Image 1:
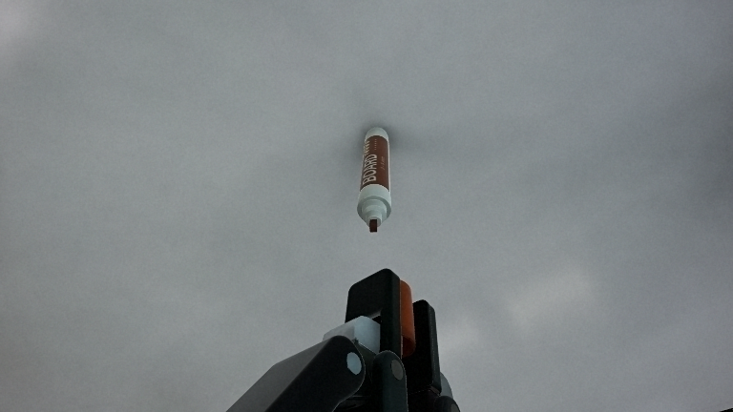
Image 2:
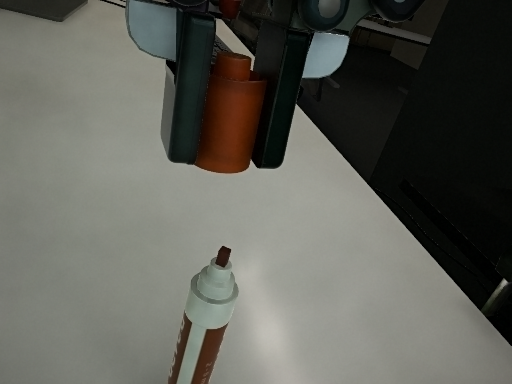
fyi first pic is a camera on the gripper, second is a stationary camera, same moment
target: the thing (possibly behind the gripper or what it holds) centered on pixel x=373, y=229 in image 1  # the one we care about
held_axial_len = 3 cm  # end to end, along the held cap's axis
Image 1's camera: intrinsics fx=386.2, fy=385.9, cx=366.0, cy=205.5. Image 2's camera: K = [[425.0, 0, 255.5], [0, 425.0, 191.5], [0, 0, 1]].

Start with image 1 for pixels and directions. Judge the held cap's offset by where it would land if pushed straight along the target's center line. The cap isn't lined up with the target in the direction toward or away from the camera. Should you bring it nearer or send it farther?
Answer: Nearer

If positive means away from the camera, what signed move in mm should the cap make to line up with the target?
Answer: -7 mm

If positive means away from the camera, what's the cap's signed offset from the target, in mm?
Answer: +7 mm

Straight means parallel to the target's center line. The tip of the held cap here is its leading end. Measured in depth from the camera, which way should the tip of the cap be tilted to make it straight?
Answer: Away from the camera

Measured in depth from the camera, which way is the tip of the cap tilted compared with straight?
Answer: Toward the camera

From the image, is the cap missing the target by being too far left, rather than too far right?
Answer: No

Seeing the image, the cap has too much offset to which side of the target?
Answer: The right

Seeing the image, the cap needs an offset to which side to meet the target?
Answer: The left
